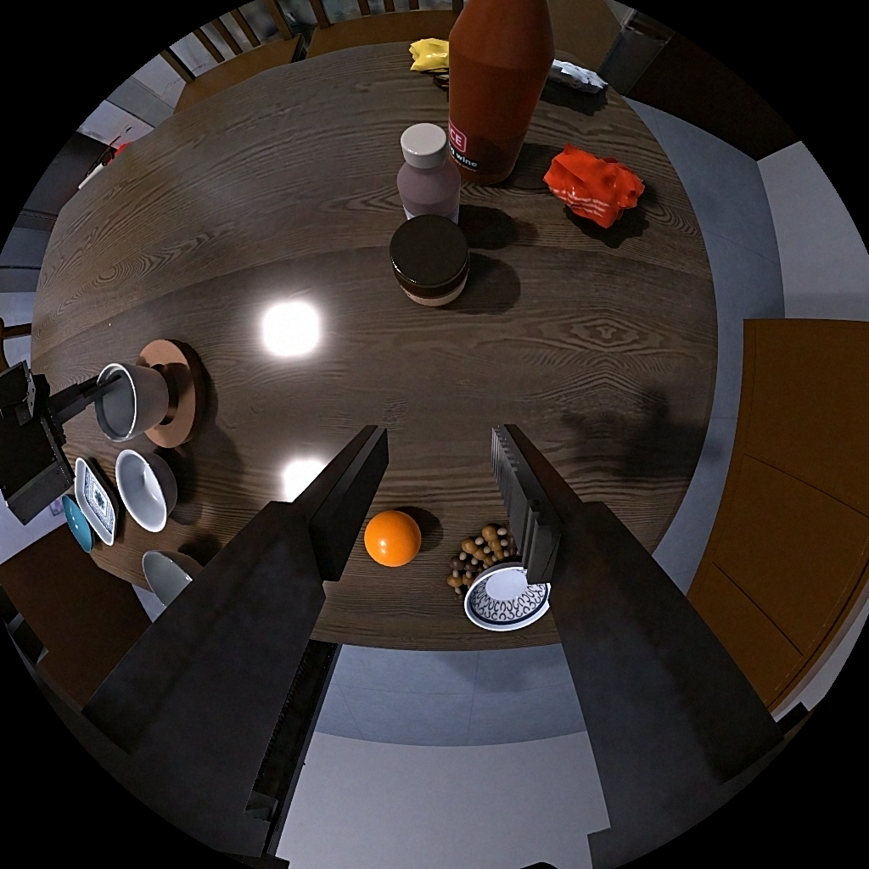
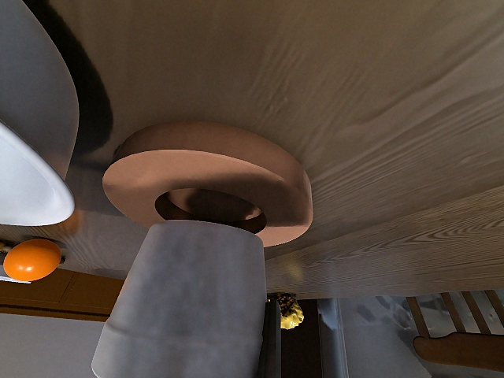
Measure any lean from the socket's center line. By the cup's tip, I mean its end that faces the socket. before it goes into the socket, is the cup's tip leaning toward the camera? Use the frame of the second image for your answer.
yes
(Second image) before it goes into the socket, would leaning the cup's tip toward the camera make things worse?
yes
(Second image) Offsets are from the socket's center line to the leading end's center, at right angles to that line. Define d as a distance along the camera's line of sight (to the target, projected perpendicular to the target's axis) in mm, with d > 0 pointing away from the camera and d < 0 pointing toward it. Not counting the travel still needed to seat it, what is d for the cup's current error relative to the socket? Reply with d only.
-4.4
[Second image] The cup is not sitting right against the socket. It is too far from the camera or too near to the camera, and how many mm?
Too near to the camera, by 4.4 mm.
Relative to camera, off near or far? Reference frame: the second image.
Near
